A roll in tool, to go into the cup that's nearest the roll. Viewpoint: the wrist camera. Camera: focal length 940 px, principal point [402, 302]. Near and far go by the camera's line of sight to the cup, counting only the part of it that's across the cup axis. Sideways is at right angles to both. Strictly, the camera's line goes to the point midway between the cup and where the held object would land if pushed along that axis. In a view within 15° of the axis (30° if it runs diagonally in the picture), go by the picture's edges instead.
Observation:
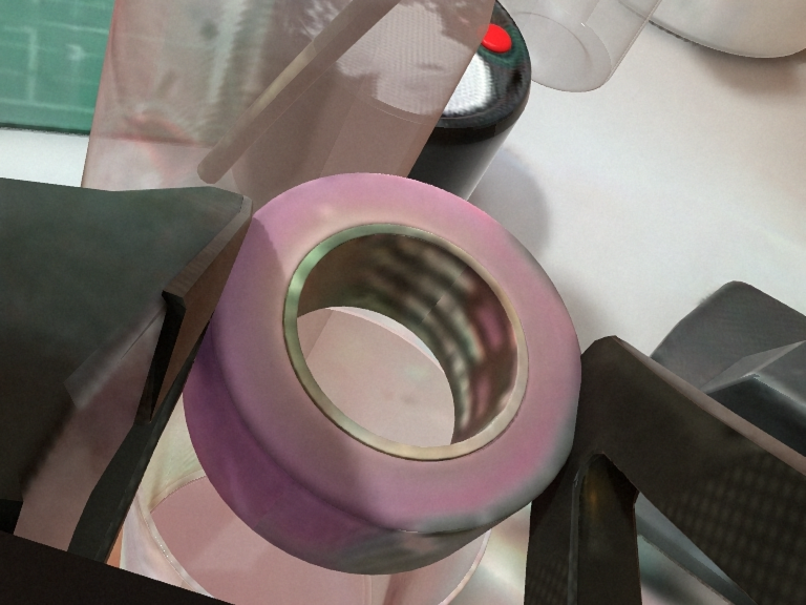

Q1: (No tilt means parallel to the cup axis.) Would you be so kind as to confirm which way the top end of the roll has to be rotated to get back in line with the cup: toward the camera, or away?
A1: Away
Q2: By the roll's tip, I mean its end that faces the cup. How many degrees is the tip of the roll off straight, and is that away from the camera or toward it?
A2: 5°, away from the camera
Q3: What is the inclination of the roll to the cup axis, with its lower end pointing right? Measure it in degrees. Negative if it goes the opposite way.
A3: -4
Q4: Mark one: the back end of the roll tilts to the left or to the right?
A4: right
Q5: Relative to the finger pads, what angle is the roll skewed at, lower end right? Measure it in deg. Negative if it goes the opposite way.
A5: 0
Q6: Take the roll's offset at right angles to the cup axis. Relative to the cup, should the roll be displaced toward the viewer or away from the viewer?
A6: Away from the viewer
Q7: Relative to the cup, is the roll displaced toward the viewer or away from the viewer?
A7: Toward the viewer
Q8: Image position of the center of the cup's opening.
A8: [325, 455]
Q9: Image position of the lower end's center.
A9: [359, 398]
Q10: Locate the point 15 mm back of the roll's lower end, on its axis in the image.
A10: [404, 343]
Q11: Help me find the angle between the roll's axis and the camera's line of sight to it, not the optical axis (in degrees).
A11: 31°
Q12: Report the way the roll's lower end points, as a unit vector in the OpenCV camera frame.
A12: [-0.36, 0.48, 0.80]
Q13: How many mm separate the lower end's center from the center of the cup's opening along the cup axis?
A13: 26.5 mm
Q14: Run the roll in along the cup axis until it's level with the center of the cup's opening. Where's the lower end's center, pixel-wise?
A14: [304, 490]
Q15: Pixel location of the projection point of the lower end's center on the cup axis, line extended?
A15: [381, 360]
